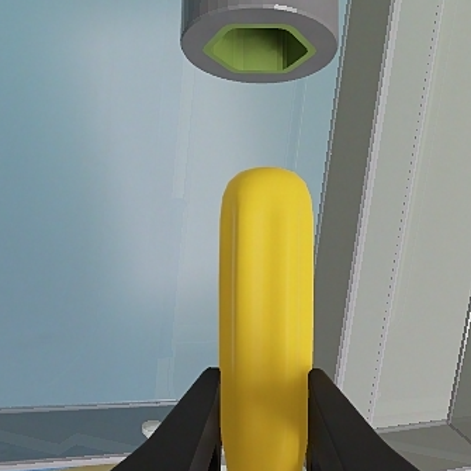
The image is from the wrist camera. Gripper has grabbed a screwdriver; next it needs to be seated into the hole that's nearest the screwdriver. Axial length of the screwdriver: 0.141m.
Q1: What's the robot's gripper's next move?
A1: Tilt the screwdriver's rear end 6.6° towards the camera, pivoting on its leading end. Move the screwdriver 2 mm left and 1 mm away from the camera. Then guide it straight in.

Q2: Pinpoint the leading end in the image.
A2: (266, 169)

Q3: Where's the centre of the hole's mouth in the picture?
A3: (259, 50)

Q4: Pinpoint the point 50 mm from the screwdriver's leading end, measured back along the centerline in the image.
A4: (264, 423)

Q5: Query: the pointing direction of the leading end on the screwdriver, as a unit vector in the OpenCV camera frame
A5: [0.01, -1.00, 0.01]

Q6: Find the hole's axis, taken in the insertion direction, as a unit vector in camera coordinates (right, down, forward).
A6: [0.01, -0.99, 0.13]

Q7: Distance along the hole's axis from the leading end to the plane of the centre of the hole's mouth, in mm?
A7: 25 mm

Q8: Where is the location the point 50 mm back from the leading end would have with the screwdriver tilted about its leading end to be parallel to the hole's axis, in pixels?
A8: (263, 431)

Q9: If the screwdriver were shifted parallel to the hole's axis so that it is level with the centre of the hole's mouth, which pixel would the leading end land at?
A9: (268, 49)

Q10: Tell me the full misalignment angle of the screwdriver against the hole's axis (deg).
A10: 6.7°
